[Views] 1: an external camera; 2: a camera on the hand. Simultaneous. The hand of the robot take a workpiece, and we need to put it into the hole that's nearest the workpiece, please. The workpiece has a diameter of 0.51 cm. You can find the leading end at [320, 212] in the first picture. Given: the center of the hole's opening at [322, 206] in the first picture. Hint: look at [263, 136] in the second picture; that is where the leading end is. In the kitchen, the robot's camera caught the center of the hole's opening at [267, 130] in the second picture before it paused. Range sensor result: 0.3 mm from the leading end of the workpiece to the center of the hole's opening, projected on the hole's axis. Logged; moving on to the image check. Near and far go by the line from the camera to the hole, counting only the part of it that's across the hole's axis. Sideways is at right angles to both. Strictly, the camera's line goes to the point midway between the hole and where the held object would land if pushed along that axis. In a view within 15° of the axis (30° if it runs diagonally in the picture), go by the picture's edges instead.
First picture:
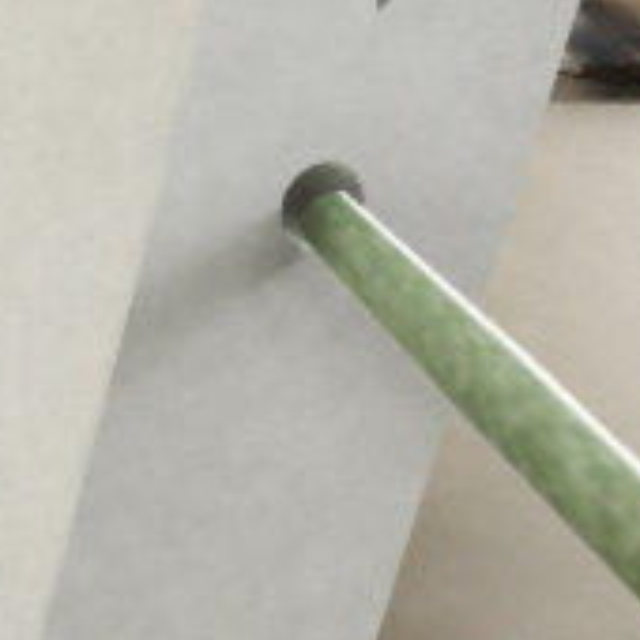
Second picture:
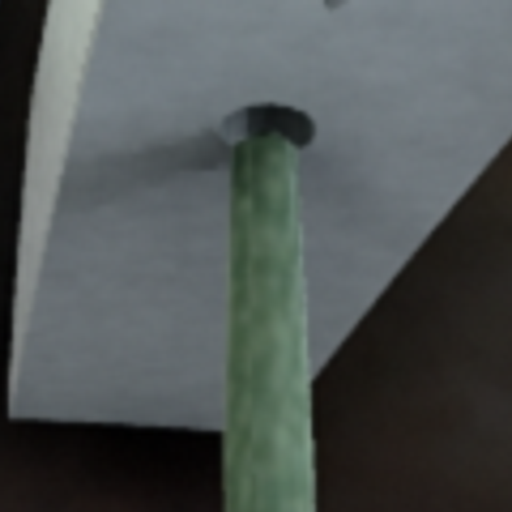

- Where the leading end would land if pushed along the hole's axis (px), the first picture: [318, 211]
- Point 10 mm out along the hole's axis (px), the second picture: [266, 265]
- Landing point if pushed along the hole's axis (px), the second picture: [263, 132]
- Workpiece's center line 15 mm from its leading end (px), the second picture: [266, 360]
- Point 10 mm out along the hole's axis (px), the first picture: [400, 259]
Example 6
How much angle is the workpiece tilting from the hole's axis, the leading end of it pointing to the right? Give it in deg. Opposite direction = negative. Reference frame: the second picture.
-1
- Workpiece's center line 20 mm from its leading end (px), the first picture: [484, 375]
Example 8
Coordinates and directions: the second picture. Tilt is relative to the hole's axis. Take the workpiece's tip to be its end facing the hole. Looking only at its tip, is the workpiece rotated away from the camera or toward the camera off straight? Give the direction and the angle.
Toward the camera, 9°
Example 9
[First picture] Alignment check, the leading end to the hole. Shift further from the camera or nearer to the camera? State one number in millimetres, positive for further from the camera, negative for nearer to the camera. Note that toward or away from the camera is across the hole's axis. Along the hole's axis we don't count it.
0.0
